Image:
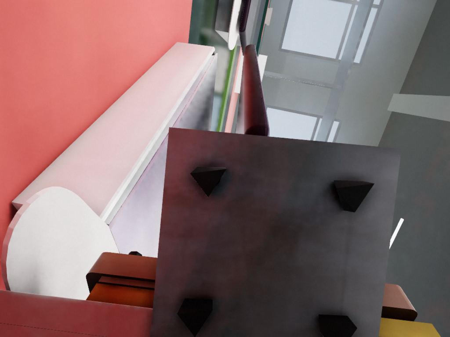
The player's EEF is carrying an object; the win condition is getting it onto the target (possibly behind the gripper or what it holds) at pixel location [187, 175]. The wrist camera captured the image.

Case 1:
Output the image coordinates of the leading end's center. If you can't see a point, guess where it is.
(235, 150)

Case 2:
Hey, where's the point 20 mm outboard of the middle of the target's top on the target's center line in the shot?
(213, 181)

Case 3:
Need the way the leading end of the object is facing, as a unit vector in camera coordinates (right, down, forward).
[-1.00, -0.09, 0.01]

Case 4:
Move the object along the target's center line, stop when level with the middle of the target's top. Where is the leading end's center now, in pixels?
(193, 141)

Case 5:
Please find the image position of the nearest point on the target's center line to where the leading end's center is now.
(228, 184)

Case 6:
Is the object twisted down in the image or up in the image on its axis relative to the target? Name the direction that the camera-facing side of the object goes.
Up

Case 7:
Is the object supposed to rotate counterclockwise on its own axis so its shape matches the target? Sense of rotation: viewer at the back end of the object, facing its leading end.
Yes

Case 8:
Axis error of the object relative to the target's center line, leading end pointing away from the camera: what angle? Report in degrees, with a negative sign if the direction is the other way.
-3

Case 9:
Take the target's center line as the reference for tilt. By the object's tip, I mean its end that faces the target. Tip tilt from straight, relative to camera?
3° toward the camera.

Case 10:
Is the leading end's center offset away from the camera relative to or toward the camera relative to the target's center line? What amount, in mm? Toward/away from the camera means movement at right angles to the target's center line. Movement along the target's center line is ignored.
Can't tell exactly from this view: somewhere between 9.0 mm toward and 7.0 mm away. A closer look or another angle would help.

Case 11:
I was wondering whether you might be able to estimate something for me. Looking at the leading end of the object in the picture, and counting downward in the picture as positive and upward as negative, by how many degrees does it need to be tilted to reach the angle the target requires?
-7°

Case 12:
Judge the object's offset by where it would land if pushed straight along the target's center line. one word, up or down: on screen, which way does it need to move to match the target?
down

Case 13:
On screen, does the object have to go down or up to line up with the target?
Down

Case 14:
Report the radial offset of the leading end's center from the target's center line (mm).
25.7 mm
